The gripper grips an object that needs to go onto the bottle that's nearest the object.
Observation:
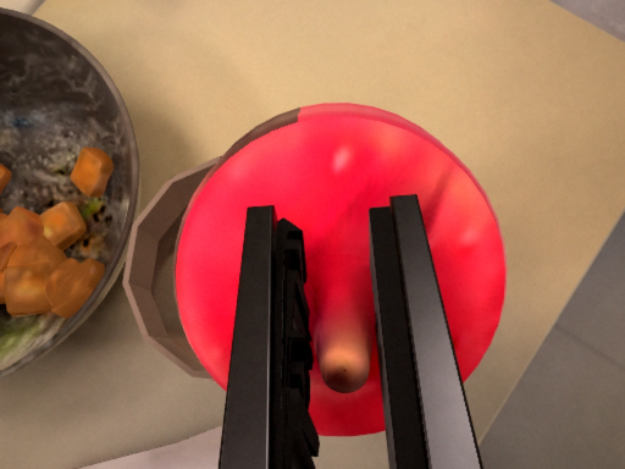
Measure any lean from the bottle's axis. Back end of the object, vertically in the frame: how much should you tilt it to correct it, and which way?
23°, up

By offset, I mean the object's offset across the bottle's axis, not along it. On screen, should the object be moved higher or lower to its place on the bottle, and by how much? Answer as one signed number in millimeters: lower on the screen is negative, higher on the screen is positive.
+1 mm

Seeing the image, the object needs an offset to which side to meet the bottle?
The left

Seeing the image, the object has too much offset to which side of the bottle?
The right
